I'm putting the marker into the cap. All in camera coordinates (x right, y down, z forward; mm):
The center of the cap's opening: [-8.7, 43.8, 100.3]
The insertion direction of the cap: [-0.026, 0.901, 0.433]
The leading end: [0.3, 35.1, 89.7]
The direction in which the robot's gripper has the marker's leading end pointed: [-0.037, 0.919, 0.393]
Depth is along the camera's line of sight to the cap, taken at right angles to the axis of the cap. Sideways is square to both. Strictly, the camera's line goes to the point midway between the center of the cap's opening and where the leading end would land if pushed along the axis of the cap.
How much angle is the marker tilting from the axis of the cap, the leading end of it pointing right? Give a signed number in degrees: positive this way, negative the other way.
-1
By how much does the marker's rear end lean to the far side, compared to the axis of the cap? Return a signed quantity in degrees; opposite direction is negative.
2
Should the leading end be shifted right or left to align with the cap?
left
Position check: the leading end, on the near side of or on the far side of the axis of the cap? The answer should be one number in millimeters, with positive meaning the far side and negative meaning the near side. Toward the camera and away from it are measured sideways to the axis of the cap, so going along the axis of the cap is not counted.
-6.1
